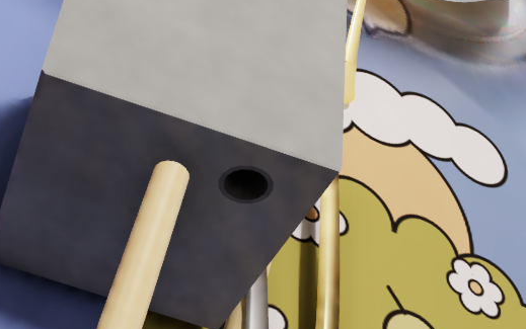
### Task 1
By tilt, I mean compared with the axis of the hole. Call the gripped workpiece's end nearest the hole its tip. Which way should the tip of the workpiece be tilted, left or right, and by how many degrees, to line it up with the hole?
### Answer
Left, 6 degrees
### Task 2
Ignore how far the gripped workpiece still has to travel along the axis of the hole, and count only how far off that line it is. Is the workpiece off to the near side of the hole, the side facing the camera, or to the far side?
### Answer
near
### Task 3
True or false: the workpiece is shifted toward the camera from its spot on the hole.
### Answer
True
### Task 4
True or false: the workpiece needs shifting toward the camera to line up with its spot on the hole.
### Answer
False
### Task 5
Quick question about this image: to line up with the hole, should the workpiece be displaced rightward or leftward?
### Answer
It should be displaced rightward.
